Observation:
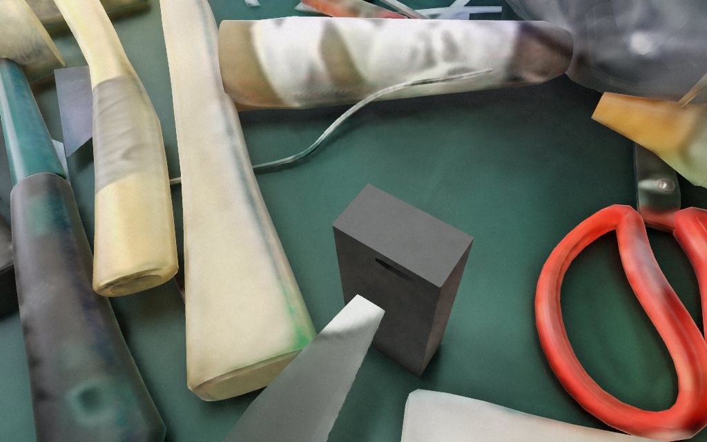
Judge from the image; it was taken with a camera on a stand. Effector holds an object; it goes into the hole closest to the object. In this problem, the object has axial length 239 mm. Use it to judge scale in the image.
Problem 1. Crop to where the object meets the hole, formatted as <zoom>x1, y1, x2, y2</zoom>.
<zoom>270, 192, 520, 442</zoom>
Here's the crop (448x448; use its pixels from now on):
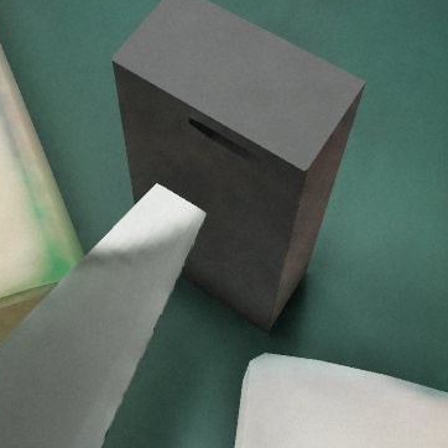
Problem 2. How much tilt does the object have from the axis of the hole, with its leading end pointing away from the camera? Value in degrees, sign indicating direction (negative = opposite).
-2.2
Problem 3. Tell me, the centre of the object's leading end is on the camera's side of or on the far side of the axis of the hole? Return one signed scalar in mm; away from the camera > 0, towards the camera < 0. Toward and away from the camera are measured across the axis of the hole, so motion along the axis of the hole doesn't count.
0
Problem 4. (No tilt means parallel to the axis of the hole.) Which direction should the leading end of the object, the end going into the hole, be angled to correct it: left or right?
right
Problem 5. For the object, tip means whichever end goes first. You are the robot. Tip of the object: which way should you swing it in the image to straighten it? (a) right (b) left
a
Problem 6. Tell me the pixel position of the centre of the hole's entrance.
(223, 141)
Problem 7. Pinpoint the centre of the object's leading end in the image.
(181, 198)
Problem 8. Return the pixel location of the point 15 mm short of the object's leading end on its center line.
(121, 293)
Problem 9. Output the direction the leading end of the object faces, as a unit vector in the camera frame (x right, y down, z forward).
[0.53, -0.74, 0.42]
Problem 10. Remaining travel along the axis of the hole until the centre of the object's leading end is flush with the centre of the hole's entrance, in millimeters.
11 mm
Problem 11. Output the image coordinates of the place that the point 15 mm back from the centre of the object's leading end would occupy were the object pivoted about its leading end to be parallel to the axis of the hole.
(115, 287)
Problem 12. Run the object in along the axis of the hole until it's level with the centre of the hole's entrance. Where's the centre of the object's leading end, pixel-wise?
(223, 141)
